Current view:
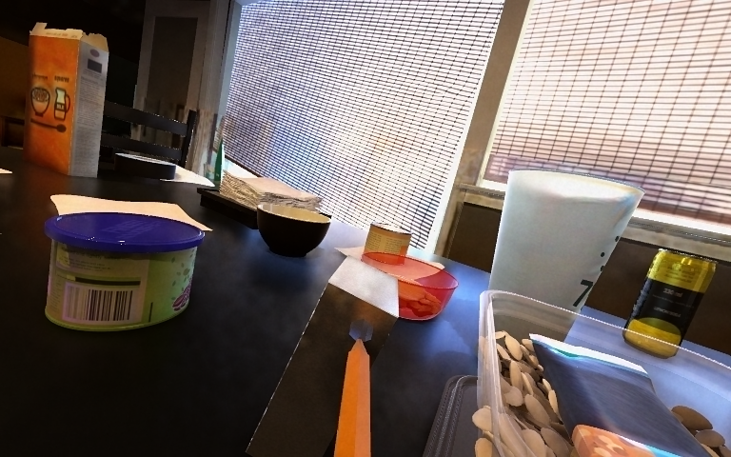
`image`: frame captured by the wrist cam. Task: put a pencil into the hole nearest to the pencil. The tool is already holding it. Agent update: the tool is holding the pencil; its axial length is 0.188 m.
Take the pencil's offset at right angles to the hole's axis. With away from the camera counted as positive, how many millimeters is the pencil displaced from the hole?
2.5 mm
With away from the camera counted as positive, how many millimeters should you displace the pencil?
-2.5 mm
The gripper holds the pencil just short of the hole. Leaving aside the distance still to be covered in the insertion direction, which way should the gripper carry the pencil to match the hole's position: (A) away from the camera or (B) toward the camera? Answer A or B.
B
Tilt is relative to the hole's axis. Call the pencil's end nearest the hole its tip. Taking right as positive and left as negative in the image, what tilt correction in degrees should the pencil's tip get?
5°
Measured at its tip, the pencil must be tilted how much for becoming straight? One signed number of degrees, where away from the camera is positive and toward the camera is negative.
-5°
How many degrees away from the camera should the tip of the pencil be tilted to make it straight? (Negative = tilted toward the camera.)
-5°
